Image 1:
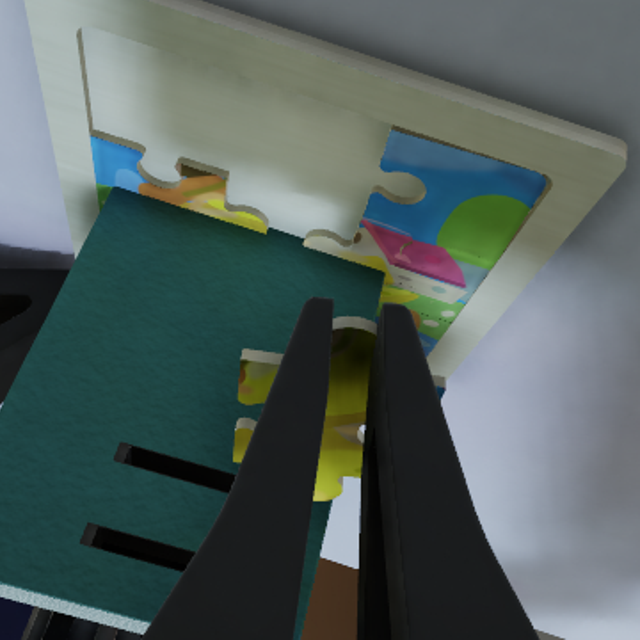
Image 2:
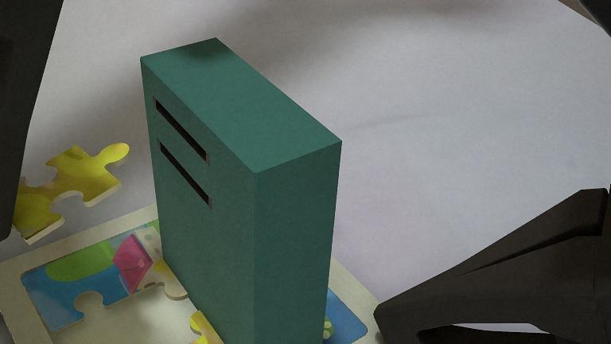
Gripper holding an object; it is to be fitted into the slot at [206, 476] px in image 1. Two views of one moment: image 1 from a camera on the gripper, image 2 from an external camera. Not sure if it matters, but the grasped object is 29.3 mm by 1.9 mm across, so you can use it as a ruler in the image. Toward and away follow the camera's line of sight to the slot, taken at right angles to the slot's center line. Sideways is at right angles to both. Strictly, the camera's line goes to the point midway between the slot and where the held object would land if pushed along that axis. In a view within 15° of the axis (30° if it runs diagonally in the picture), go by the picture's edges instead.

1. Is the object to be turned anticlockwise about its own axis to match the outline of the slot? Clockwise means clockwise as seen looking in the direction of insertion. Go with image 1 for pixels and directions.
No
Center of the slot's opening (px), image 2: [183, 172]
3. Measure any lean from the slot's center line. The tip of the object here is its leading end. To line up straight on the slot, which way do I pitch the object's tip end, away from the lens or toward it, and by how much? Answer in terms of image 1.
Away from the lens, 9.7°
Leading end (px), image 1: [312, 495]
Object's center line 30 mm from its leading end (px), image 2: [38, 200]
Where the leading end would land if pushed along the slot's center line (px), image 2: [154, 138]
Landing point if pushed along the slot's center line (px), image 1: [304, 506]
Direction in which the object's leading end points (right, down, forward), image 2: [0.74, -0.52, 0.42]
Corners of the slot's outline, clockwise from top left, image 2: [159, 141], [208, 196], [208, 205], [160, 150]
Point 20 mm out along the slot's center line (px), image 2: [118, 195]
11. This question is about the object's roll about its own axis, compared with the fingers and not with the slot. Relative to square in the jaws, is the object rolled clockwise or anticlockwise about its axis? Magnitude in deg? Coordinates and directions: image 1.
Clockwise, 1.0°
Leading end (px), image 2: [128, 147]
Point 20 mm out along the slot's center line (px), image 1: [214, 444]
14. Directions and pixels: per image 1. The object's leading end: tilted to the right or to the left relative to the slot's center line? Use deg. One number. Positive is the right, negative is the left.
8.3
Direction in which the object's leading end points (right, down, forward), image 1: [-0.16, 0.66, 0.73]
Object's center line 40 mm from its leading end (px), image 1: [345, 366]
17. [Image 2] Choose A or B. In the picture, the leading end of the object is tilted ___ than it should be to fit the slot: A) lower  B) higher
B
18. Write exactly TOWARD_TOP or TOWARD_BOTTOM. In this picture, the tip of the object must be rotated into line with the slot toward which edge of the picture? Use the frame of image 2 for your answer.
TOWARD_BOTTOM
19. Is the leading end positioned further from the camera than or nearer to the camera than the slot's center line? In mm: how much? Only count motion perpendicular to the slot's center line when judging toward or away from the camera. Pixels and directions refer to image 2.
Further, 14.9 mm
